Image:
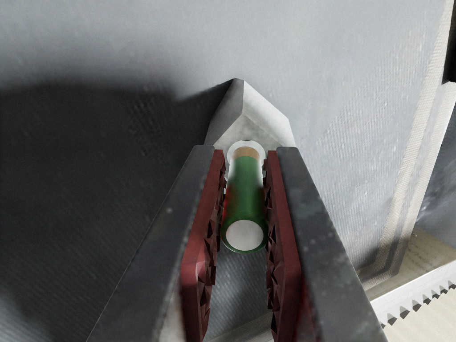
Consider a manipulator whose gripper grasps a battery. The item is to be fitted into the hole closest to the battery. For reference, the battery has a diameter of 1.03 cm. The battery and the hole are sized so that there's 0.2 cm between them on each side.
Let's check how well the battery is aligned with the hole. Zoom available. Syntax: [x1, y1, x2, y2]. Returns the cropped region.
[190, 110, 340, 260]
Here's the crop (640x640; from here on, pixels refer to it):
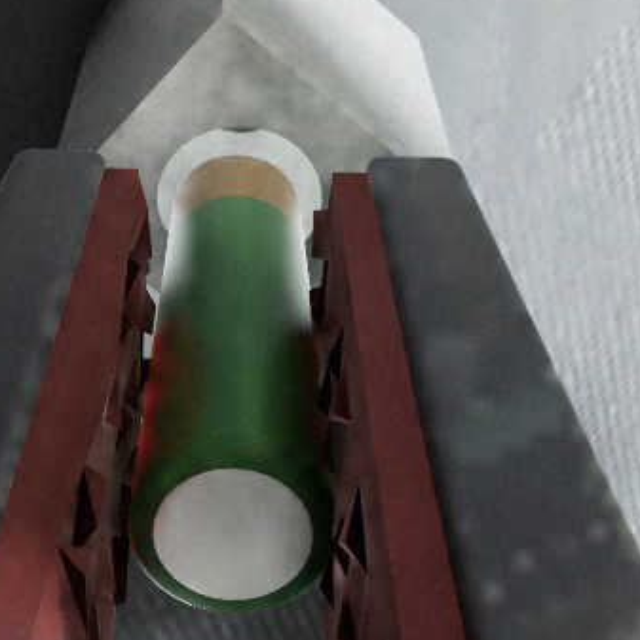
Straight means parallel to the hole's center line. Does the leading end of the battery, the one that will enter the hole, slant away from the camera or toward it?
away
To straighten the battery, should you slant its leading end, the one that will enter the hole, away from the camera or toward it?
toward
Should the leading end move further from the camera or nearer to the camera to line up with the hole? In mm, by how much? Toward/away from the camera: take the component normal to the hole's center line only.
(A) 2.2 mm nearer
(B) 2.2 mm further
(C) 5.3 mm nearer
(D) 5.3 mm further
B
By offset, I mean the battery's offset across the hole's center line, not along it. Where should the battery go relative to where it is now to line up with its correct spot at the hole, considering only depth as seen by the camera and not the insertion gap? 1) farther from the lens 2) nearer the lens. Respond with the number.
1
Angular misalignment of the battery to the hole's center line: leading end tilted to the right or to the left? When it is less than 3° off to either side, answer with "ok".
ok
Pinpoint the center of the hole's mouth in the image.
x=239, y=200
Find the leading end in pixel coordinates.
x=236, y=206
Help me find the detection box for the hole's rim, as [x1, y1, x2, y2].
[157, 127, 321, 268]
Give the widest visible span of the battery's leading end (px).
121 px
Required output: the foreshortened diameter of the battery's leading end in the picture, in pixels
112 px
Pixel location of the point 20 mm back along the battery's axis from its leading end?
x=234, y=313
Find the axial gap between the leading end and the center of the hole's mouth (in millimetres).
4.7 mm
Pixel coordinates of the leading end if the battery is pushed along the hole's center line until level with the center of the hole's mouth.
x=236, y=178
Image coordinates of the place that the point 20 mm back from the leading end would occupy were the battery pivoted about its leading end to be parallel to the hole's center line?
x=232, y=356
